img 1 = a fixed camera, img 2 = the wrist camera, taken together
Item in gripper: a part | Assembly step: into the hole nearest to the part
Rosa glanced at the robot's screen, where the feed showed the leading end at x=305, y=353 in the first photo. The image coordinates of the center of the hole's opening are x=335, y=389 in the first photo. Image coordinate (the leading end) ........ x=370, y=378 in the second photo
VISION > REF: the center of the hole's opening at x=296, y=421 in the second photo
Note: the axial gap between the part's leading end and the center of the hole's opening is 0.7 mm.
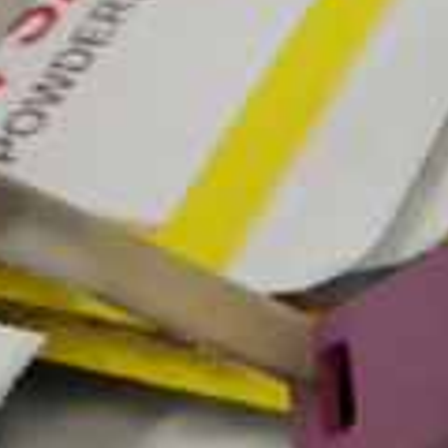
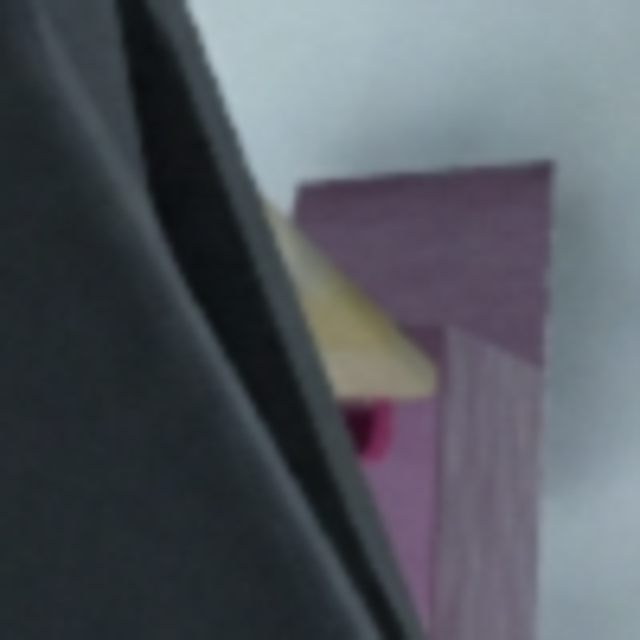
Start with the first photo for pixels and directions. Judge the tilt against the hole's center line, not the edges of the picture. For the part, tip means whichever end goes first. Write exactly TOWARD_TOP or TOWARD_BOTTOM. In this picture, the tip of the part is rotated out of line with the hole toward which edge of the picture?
TOWARD_TOP
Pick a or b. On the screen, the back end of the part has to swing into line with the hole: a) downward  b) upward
b
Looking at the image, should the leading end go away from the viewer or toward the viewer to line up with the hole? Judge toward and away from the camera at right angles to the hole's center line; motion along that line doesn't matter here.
toward
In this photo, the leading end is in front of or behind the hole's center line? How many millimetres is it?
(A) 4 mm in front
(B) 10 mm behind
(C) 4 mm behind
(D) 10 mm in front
C
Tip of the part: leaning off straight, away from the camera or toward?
Toward
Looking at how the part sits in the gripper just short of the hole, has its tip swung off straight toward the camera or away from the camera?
Its tip has swung 5° toward the camera.
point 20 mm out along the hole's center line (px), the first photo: x=119, y=271
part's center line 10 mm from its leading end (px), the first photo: x=192, y=301
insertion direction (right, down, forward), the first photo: [0.54, 0.38, 0.75]
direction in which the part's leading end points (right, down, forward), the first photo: [0.63, 0.35, 0.69]
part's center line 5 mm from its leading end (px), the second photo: x=343, y=353
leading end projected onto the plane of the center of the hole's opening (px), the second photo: x=375, y=380
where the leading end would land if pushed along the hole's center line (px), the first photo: x=312, y=357
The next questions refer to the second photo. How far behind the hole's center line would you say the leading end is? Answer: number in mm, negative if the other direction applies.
-3
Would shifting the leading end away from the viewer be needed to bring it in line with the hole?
yes
